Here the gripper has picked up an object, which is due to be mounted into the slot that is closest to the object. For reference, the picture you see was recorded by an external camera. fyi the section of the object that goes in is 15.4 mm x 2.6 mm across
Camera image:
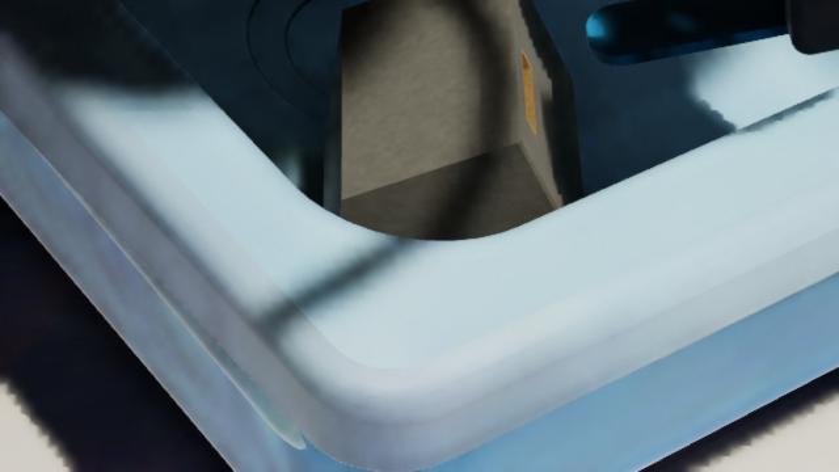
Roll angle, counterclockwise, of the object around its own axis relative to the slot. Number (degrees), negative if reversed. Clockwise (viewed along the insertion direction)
-1
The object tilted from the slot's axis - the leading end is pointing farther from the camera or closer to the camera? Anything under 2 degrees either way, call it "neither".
closer
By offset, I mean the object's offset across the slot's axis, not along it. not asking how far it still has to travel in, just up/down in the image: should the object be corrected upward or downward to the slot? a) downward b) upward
a
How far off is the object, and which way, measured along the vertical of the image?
5.4 mm toward the top
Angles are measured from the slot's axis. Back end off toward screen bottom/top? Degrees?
Toward screen bottom, 8°
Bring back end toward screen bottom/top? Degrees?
Toward screen top, 8°
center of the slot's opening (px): (528, 91)
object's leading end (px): (587, 39)
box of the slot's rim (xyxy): [522, 51, 535, 132]
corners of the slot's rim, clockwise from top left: (522, 51), (531, 68), (535, 132), (526, 114)
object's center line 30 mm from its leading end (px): (754, 8)
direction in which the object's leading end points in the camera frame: [-0.98, 0.18, 0.05]
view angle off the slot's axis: 78 degrees
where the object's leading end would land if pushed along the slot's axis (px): (520, 62)
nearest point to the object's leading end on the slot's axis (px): (596, 69)
